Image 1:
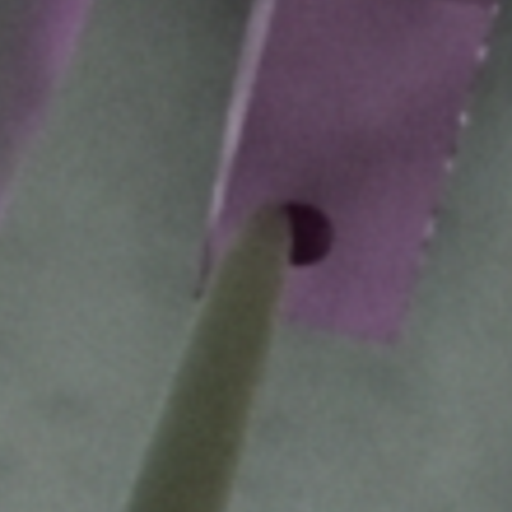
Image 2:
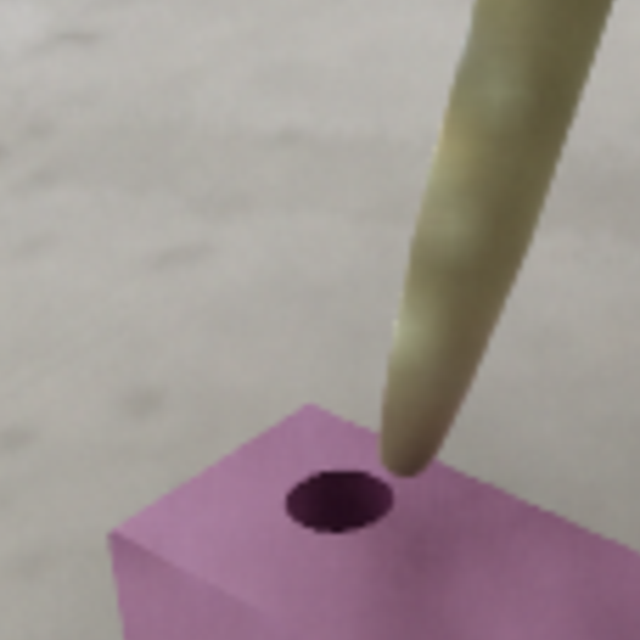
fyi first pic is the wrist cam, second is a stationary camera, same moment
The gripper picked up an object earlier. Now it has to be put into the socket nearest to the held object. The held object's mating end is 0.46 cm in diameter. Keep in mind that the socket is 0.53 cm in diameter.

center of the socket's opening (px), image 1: x=295, y=234
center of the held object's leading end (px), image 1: x=270, y=215
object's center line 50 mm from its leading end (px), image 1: x=189, y=464
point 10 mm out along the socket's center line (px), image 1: x=282, y=317
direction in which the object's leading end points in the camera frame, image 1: [0.05, -0.18, 0.98]
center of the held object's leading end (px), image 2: x=401, y=467
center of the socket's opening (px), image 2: x=339, y=500
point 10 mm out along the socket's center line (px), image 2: x=323, y=339
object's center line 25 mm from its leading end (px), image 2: x=522, y=71
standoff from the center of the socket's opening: 2 mm
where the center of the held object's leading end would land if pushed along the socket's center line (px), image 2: x=403, y=497
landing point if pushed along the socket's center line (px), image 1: x=273, y=200
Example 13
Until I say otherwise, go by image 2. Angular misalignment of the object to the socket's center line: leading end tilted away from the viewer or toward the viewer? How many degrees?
away, 9°
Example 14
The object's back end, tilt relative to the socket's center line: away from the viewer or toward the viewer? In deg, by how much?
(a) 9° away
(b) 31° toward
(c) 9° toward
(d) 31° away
c
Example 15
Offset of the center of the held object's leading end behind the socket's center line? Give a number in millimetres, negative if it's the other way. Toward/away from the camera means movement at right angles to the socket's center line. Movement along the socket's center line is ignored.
0
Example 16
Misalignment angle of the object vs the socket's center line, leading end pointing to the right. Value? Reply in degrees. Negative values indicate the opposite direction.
-15
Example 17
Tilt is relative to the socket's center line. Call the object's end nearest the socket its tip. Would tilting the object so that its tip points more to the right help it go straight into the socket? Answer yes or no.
yes
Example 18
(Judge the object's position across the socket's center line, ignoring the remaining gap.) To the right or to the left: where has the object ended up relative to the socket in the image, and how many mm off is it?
To the right, 3 mm
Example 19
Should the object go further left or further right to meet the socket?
left
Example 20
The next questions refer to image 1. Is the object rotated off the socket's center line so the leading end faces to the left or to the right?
right
